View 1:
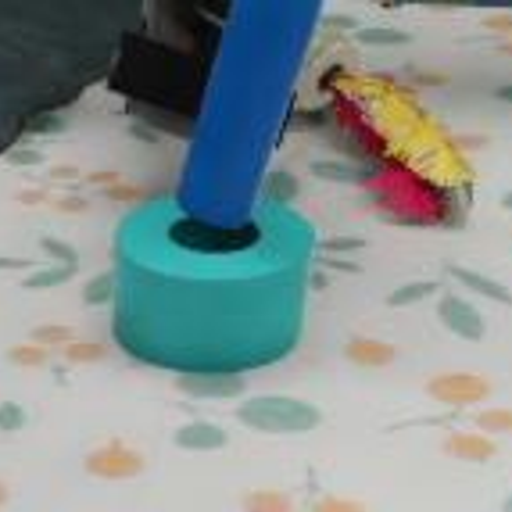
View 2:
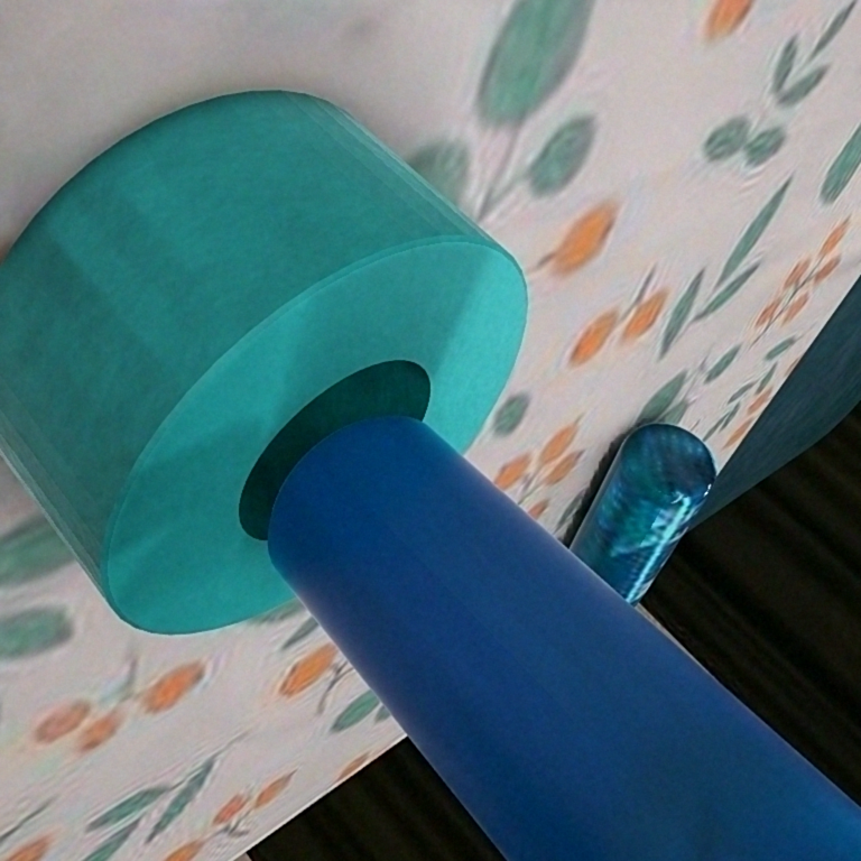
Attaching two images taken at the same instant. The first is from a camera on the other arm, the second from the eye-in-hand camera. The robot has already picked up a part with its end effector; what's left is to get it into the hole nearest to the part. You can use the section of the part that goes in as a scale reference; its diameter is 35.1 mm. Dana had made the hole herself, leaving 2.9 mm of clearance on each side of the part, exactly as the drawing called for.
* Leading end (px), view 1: (210, 213)
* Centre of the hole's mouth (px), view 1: (214, 233)
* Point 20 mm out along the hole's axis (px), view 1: (218, 184)
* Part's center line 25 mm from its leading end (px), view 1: (230, 151)
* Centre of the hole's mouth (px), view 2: (339, 453)
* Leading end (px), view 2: (352, 496)
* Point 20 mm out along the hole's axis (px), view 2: (413, 535)
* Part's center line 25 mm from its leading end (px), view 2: (438, 587)
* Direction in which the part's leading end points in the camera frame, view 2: [-0.58, -0.52, 0.63]
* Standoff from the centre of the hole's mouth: 7.1 mm
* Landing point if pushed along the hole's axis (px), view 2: (326, 468)
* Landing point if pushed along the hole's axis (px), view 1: (209, 230)
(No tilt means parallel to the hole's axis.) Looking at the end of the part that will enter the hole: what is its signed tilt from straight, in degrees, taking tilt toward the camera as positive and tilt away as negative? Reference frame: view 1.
7°
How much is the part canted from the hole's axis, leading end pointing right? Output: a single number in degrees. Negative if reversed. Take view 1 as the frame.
-14
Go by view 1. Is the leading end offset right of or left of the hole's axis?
Left
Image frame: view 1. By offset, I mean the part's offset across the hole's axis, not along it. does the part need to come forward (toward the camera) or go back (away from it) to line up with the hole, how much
forward, 2.3 mm
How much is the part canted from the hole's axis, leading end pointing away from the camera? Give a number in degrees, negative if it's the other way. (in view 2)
16
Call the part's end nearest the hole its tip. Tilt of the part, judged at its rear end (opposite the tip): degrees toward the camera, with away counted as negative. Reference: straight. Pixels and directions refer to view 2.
16°
